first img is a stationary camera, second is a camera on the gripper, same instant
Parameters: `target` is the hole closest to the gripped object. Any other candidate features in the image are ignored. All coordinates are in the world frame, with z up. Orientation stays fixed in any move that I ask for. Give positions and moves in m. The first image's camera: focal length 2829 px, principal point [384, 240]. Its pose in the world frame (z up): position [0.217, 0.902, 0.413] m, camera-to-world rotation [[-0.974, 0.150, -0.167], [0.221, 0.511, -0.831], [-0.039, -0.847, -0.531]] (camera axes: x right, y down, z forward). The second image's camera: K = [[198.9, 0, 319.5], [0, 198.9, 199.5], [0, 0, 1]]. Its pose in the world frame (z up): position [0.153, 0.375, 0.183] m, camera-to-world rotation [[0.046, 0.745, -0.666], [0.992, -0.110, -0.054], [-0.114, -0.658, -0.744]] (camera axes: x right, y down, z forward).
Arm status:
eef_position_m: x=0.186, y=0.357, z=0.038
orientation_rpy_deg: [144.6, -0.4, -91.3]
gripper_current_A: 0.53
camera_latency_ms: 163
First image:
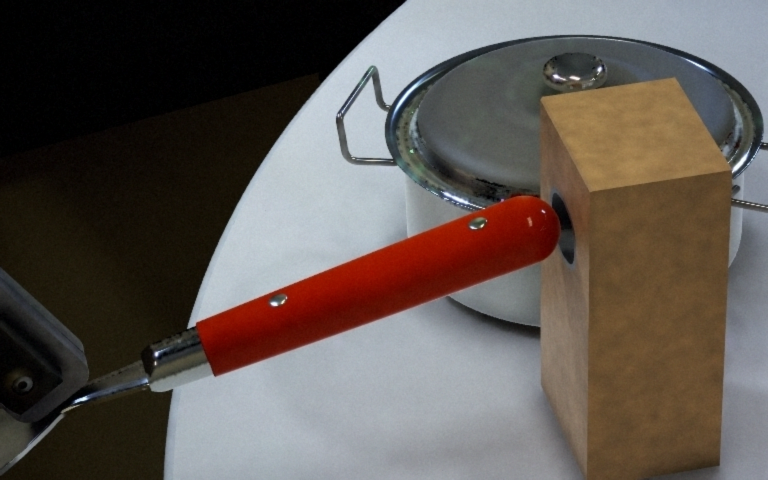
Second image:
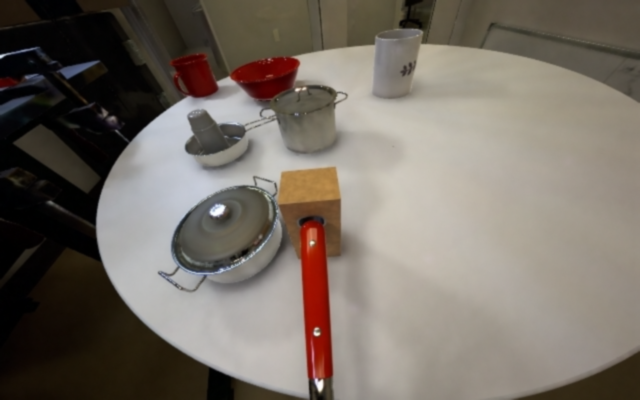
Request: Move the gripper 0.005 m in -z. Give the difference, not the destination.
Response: x=0.000, y=0.000, z=-0.005
